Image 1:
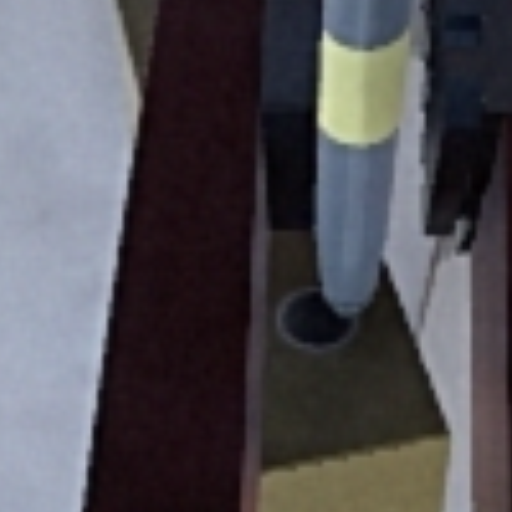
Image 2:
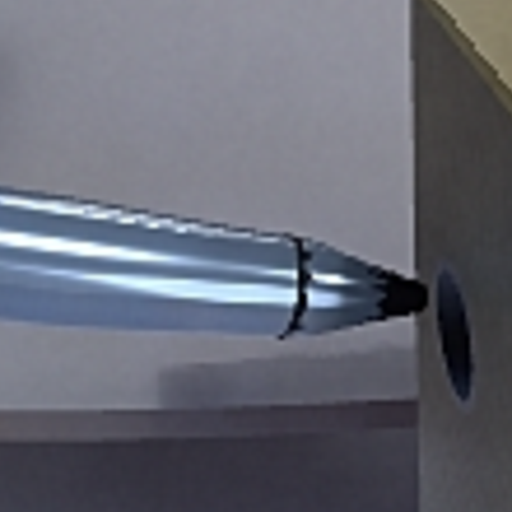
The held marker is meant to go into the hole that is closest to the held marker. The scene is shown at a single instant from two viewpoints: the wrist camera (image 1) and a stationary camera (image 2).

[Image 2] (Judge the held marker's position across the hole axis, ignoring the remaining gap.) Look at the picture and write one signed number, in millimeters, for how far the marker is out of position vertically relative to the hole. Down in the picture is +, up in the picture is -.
-3 mm
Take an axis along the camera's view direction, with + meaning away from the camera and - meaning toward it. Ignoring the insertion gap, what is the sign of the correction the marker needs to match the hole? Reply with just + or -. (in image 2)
-
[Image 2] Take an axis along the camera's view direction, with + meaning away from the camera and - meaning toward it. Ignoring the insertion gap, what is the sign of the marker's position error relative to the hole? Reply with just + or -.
+
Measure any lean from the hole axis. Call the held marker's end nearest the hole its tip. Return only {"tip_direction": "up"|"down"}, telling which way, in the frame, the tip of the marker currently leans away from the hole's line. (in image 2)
{"tip_direction": "down"}
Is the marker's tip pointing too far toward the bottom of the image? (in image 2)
Yes
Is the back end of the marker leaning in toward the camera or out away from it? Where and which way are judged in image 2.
toward
